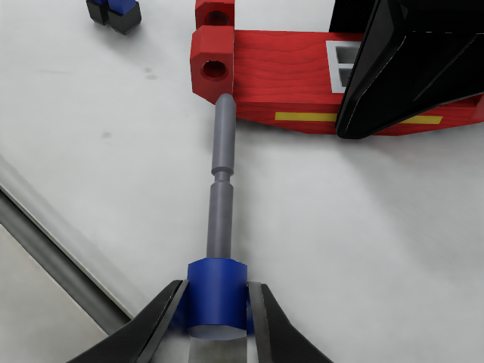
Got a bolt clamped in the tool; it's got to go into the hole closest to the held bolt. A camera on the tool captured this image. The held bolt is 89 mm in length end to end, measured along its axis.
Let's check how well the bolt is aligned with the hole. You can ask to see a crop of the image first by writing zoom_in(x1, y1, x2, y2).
zoom_in(120, 0, 350, 230)
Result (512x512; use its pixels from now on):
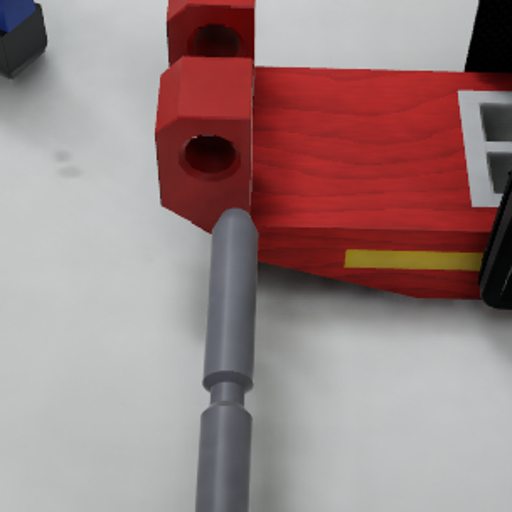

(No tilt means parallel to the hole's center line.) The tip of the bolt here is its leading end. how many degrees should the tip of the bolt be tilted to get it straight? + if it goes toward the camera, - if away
-1.7°

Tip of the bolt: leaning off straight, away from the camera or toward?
Toward

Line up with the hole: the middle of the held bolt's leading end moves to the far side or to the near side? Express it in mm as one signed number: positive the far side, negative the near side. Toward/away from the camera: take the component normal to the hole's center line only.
-7

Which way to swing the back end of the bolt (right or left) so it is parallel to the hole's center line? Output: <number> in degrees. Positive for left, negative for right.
-0.4

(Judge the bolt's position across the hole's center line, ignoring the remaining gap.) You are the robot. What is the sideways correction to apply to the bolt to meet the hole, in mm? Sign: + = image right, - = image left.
-5 mm

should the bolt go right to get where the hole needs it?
no
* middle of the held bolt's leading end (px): [235, 216]
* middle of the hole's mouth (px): [216, 46]
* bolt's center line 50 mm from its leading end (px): [223, 474]
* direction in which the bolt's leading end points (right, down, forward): [0.02, -0.86, 0.51]
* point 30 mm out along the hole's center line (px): [209, 164]
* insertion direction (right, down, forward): [0.01, -0.84, 0.54]
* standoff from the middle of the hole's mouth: 35 mm
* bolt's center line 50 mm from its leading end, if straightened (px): [226, 470]
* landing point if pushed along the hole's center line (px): [240, 79]
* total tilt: 1.8°
